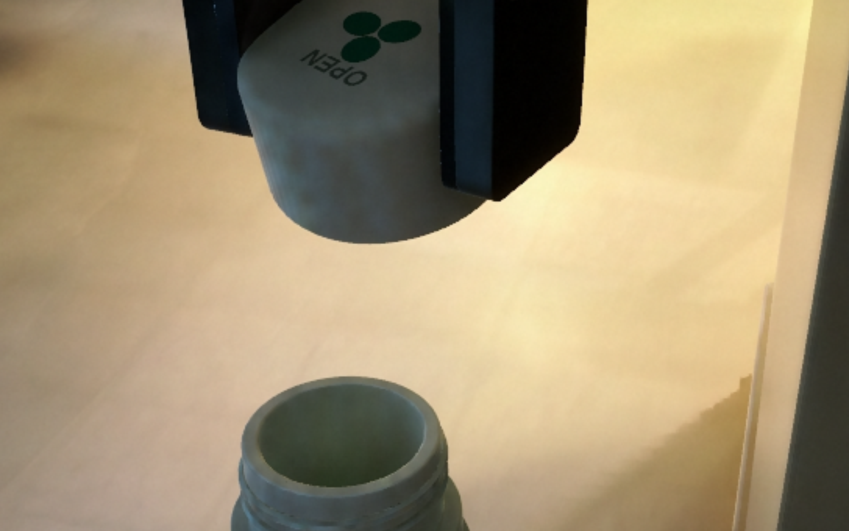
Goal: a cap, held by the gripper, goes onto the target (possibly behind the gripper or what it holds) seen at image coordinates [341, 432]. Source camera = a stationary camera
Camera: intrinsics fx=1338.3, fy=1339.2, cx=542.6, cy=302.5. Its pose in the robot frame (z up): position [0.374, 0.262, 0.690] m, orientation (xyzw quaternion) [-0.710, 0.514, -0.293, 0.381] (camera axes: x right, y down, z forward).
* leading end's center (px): (393, 163)
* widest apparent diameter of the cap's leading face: 248 px
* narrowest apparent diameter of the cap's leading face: 156 px
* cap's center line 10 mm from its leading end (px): (377, 97)
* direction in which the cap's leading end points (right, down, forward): [0.10, 0.69, 0.72]
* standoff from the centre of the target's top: 30.9 mm
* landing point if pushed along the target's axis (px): (401, 371)

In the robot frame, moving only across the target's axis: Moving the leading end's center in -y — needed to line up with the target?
no

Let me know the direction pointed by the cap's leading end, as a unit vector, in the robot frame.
[0.26, -0.05, -0.96]

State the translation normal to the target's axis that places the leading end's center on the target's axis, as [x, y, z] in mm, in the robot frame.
[-14.6, 2.0, 0.0]

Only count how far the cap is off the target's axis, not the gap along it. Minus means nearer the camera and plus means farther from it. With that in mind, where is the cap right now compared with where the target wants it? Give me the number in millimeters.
+12.3 mm

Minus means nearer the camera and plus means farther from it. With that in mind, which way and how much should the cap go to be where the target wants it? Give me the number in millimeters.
-12.3 mm

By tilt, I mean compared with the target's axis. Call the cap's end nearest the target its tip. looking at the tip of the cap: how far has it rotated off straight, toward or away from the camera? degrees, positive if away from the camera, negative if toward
+13°

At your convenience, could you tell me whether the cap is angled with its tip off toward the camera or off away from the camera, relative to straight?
Away

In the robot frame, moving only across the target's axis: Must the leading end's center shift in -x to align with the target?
yes

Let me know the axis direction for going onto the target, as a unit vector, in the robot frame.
[0.00, 0.00, -1.00]

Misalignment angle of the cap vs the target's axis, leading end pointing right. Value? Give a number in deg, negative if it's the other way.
9

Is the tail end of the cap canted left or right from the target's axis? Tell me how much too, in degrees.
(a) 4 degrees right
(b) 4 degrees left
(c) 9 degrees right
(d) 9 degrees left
d
